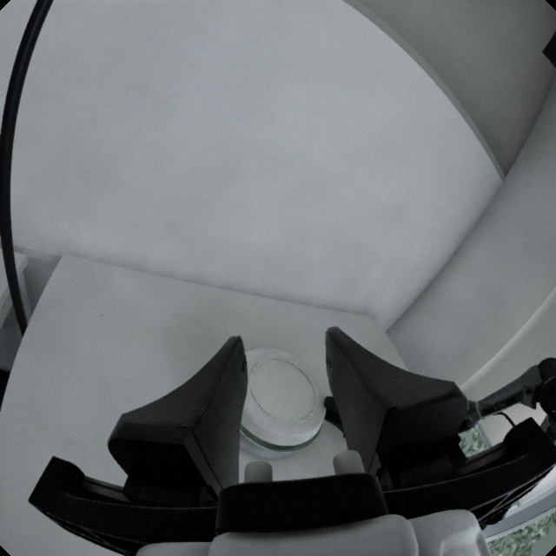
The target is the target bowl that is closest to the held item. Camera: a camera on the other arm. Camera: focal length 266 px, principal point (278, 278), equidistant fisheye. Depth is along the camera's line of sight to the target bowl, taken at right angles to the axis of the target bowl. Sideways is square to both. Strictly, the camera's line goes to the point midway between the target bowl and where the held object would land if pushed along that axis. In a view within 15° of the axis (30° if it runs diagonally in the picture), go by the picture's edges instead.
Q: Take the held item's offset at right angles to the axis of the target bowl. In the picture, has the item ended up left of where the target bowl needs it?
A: Yes
